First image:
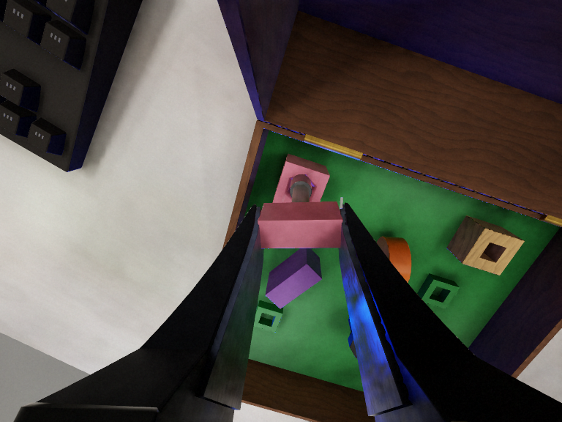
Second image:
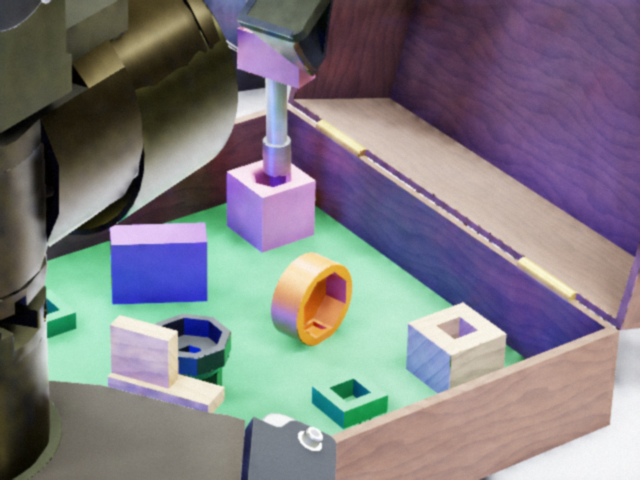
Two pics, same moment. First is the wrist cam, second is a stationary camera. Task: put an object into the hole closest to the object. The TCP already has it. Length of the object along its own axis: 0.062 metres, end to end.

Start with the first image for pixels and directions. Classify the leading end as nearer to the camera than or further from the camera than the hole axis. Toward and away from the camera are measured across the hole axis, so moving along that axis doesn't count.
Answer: nearer
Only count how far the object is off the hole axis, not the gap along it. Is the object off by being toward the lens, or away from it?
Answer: Toward the lens, 3.8 mm.
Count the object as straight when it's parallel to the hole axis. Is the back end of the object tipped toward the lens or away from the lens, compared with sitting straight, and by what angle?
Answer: Away from the lens, 1.5°
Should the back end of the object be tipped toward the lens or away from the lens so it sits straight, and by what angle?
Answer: Toward the lens, 1.5°
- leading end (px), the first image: (300, 183)
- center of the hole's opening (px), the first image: (300, 189)
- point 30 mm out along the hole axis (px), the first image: (300, 208)
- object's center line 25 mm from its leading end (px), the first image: (300, 199)
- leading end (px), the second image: (277, 170)
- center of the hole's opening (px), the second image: (271, 175)
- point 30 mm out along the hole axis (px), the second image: (271, 109)
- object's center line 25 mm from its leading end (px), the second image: (276, 115)
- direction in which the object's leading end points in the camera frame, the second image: [0.00, 0.85, 0.52]
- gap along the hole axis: 1.0 mm
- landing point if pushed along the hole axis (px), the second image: (277, 172)
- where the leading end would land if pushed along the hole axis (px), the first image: (300, 183)
